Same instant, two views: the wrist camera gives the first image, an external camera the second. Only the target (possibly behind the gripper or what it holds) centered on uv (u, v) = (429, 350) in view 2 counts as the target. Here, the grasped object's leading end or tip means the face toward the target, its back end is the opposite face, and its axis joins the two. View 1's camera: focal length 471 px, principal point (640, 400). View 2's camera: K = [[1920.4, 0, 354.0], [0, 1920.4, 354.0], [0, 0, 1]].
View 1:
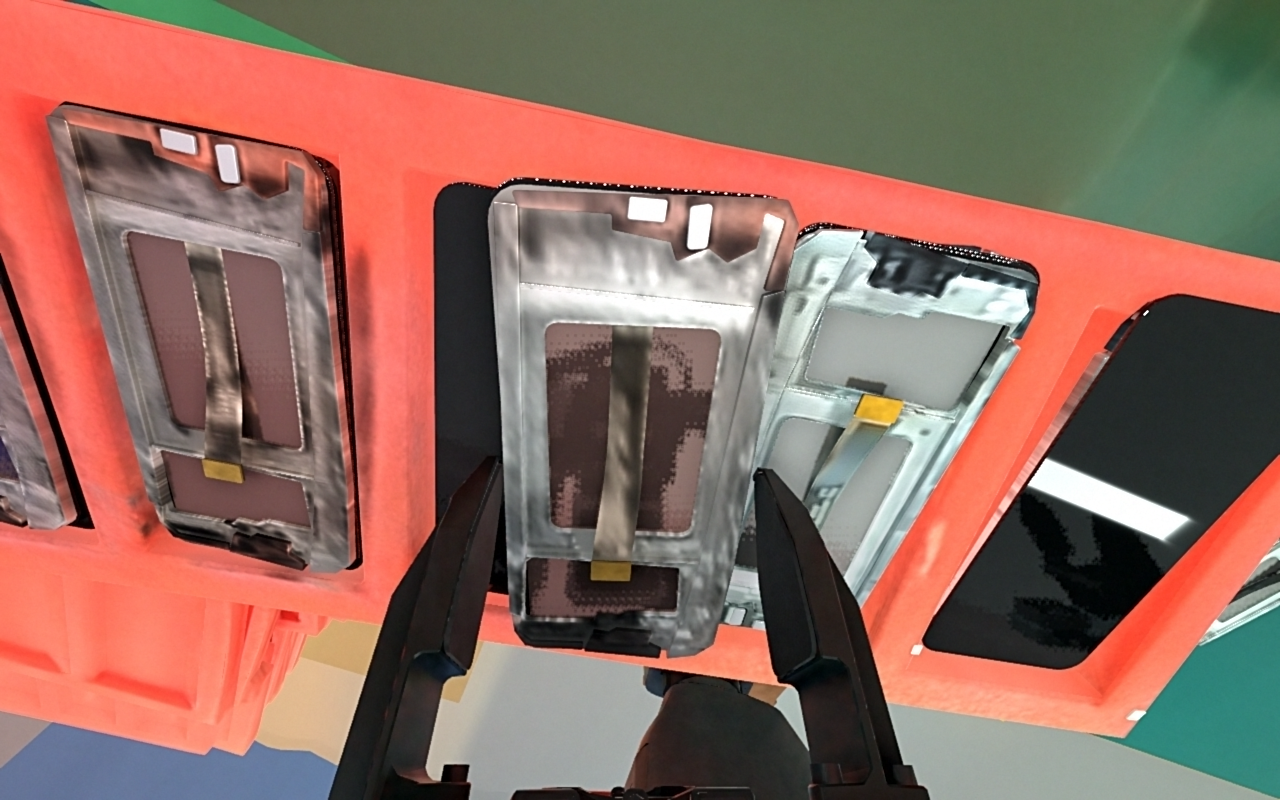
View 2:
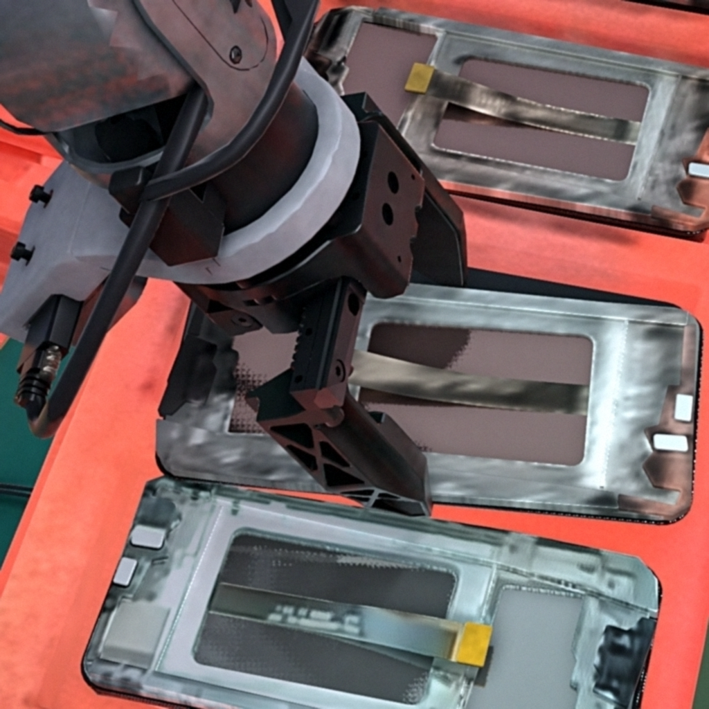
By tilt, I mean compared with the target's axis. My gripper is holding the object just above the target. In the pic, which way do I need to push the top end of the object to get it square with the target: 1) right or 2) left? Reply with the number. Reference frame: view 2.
1

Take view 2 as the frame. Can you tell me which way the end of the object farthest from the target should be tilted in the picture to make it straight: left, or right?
Right

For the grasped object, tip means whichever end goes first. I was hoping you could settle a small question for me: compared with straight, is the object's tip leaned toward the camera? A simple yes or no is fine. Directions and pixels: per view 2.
No

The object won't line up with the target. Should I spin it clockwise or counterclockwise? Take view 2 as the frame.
Spin it 6° clockwise.

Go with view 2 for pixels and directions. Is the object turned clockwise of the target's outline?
No.

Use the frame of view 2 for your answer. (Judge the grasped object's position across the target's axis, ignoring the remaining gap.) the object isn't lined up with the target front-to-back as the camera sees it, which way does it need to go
back, away from the camera

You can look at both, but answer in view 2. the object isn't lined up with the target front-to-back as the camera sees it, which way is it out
forward, toward the camera

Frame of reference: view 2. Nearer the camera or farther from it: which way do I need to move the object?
Farther from it.
